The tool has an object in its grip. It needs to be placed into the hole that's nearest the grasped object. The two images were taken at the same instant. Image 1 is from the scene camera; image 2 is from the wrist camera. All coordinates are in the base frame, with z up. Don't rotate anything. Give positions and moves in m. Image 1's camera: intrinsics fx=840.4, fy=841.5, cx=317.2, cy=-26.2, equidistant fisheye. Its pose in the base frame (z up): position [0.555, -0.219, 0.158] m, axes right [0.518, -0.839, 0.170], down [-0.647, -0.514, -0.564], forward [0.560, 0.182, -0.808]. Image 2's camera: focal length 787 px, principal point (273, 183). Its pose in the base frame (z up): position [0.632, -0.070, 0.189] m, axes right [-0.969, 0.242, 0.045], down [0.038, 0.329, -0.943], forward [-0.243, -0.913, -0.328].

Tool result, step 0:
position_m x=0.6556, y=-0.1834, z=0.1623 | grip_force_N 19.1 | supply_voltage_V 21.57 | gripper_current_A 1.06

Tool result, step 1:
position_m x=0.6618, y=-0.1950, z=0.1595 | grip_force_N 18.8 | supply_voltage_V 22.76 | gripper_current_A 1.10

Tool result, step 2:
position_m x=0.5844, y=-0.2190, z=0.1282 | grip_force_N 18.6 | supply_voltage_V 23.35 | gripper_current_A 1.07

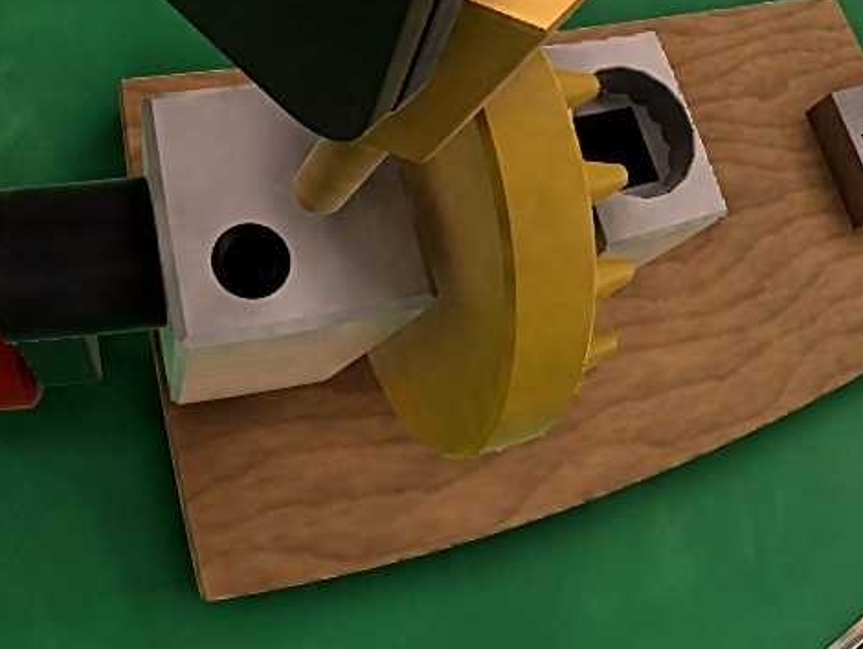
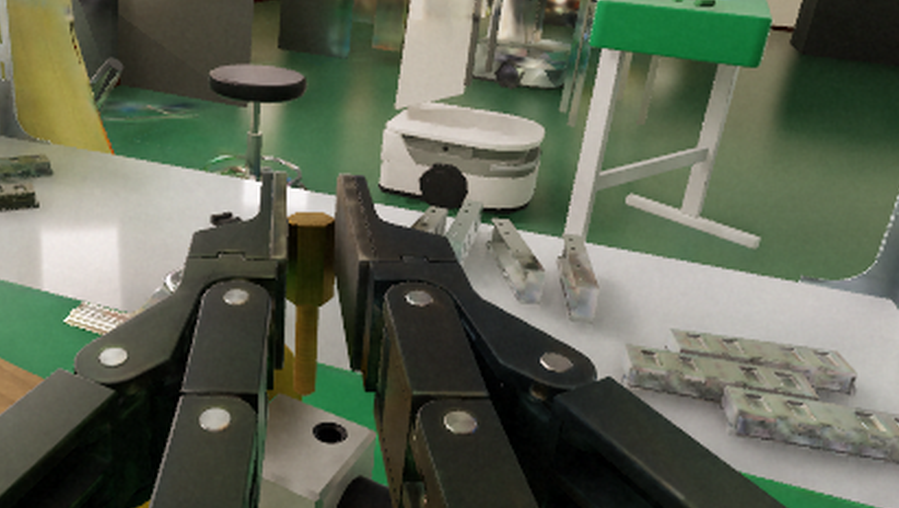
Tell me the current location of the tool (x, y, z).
x=0.5844, y=-0.2190, z=0.1282
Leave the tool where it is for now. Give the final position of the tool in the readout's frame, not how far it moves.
x=0.5844, y=-0.2190, z=0.1282
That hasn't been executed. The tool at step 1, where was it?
x=0.6618, y=-0.1950, z=0.1595
